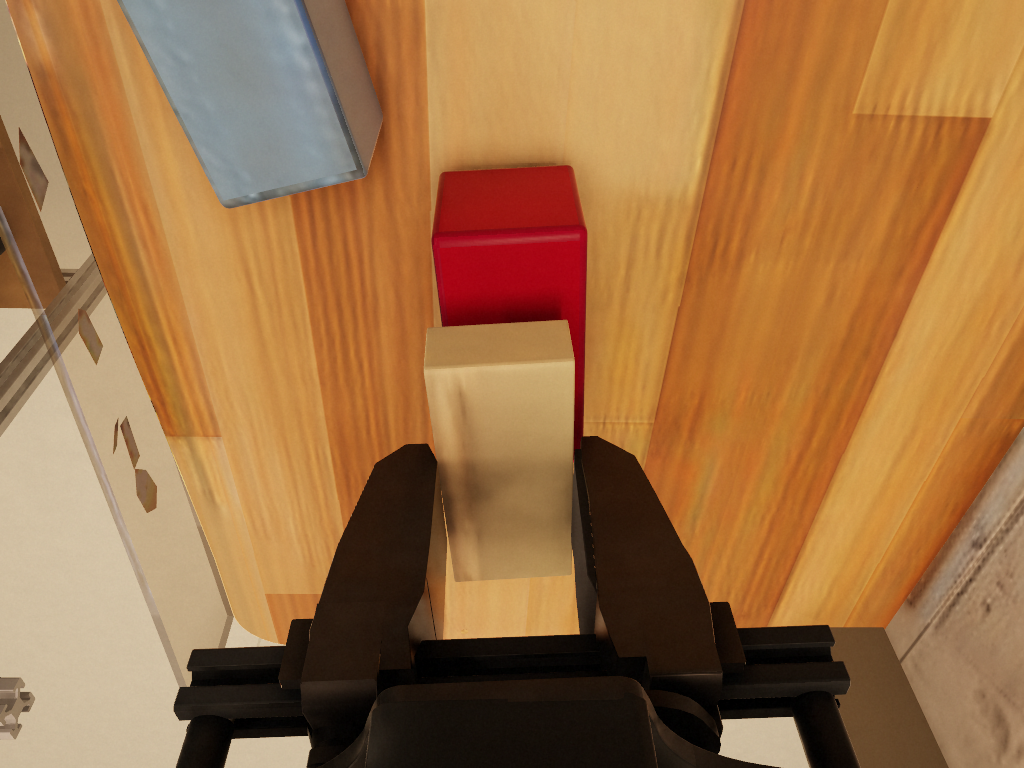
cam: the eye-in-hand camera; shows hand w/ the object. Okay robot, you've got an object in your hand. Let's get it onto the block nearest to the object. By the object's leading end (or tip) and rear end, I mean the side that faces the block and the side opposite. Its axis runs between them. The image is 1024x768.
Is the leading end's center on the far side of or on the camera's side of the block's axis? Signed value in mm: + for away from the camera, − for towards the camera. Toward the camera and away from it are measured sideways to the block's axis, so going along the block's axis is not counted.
+11.2

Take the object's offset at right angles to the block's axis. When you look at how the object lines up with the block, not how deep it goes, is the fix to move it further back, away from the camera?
No

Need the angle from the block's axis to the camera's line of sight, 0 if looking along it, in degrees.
38°

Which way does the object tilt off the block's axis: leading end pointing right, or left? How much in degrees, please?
left, 1°

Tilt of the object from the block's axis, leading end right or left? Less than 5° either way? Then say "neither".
neither

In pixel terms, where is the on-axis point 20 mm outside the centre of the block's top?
x=519, y=431

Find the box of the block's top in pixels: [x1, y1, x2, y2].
[428, 229, 589, 472]

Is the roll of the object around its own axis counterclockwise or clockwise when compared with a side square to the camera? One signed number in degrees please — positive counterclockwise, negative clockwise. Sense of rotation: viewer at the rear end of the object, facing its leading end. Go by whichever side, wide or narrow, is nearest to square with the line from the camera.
+1

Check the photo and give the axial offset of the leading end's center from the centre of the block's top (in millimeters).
10.6 mm

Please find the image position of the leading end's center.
x=504, y=441

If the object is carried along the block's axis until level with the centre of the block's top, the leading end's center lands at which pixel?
x=504, y=407

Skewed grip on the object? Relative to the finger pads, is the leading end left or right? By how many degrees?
left, 1°

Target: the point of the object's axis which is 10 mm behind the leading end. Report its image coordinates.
x=506, y=477

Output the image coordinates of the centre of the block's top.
x=516, y=365

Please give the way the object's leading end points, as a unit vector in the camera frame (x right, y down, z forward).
[-0.04, -0.63, 0.77]

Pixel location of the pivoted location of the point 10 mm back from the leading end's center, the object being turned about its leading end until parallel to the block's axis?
x=505, y=476

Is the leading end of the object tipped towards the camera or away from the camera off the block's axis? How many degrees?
0°

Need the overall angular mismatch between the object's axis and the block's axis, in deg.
1°
